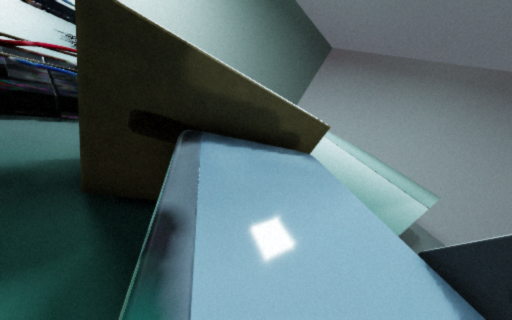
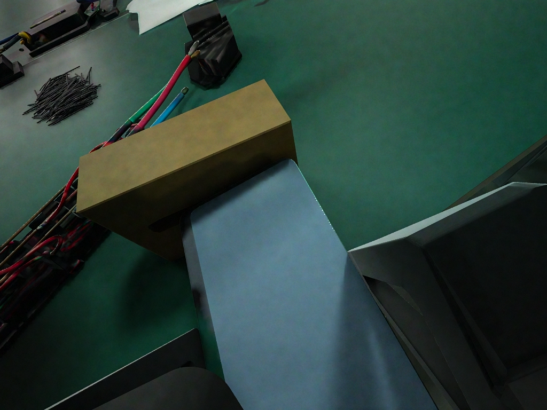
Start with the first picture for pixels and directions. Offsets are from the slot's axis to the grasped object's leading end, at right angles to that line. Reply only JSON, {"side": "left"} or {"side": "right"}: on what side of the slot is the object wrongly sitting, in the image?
{"side": "right"}

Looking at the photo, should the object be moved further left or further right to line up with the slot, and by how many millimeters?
Further left, 18 mm

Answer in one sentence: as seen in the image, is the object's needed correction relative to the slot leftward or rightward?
Its needed correction is leftward.

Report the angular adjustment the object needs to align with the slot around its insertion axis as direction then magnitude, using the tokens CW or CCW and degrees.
CW 8

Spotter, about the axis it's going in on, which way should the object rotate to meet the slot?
Clockwise

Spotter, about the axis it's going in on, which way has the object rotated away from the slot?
Counterclockwise

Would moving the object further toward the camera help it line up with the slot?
Yes

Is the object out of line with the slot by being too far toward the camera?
No

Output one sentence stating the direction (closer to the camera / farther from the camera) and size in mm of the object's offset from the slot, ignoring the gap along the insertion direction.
The object is 6 mm farther from the camera.
